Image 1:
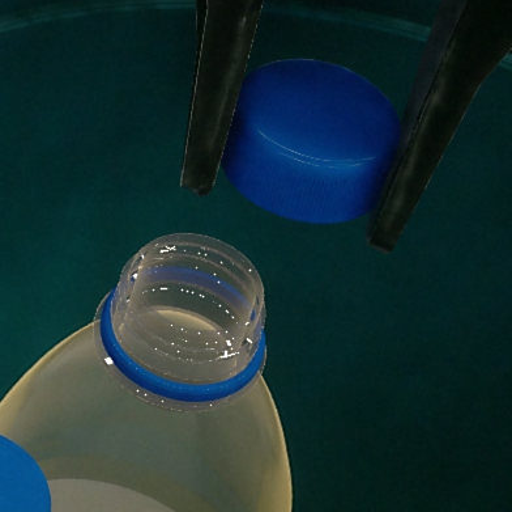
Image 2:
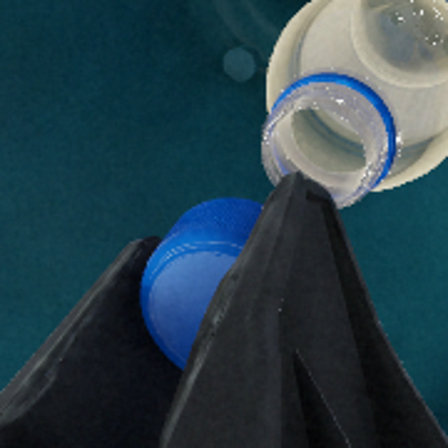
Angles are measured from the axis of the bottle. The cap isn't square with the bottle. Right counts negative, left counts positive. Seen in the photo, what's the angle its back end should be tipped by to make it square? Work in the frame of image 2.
3°

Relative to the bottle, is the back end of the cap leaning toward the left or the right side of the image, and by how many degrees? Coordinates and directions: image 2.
Toward the right side, 3 degrees

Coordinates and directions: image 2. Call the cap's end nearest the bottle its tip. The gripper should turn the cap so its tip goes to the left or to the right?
So the tip goes to the right.

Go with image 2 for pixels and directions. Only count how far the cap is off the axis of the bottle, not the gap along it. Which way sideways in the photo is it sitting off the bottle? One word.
left

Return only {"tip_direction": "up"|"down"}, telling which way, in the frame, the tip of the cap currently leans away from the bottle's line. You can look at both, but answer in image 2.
{"tip_direction": "up"}

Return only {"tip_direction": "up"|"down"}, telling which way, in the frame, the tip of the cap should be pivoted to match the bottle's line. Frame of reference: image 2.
{"tip_direction": "down"}

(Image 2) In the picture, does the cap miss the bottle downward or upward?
It misses downward in the picture.

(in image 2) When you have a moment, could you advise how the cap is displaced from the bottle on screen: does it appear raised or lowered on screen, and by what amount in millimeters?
Lowered, 12.9 mm
